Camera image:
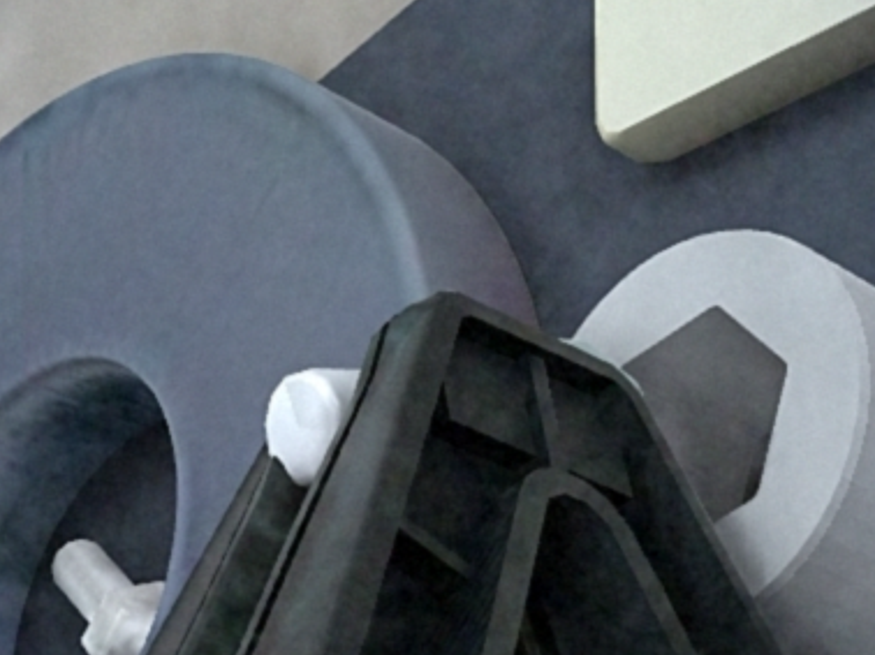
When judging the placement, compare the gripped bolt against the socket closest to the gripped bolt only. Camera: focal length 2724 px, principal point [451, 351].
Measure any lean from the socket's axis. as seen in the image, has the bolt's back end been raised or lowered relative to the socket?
it's been lowered.

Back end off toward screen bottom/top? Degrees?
Toward screen bottom, 18°

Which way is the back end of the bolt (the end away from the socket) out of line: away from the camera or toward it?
Toward it

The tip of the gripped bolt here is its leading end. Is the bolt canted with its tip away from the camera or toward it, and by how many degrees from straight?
Tip away from the camera, 6°

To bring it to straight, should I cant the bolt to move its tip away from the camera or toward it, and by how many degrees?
Tip toward the camera, 6°

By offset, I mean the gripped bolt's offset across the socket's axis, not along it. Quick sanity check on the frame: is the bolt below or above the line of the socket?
Below

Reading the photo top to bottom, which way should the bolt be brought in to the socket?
Toward the top

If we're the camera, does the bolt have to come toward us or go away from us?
toward us
